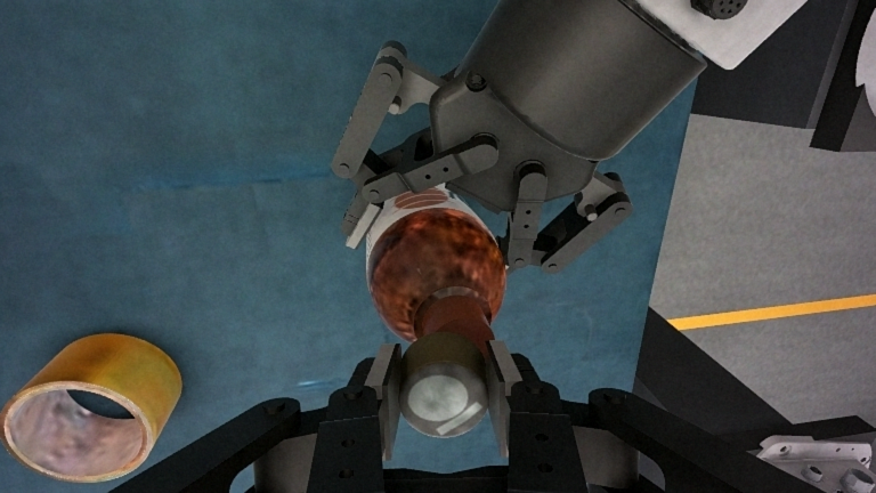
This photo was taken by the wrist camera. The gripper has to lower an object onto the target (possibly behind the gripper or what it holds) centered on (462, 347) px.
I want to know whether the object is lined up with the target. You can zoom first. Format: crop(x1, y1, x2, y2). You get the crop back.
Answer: crop(310, 250, 510, 450)
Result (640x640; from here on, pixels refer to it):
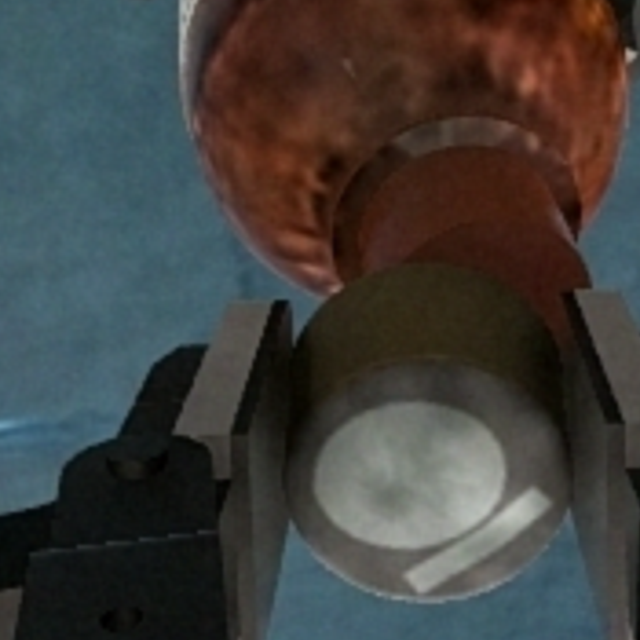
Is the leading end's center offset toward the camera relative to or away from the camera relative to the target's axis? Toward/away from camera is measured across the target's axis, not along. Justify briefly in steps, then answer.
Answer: Leading end at (425, 383), target at (486, 312)
Gap along the axis ≈ 4.2 mm
Pushed straight on, it lands at (418, 359)
Its miss has a component of 23.7 px away from the camera
Scale that way ≈ 7.05 px/mm
Offset = 23.7 / 7.05 = 3.4 mm
So: Away
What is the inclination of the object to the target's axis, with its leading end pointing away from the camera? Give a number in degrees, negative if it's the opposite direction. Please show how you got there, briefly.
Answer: Leading end at (425, 383)
10 mm back along its center line: (427, 439)
If it were straight, that would be at (442, 444)
The difference has a component of 8.8 px toward the camera
At about 7.4 px/mm, that's 8.8 / 7.4 = 1.2 mm
Its back end leans asin(1.2 / 10) = 7° that way, so its leading end points away from the camera
So: +7
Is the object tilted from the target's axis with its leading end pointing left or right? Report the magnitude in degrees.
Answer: Right, 7°
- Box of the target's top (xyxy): [377, 217, 593, 401]
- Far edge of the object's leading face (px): (459, 494)
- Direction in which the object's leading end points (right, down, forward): [-0.01, -0.31, 0.95]
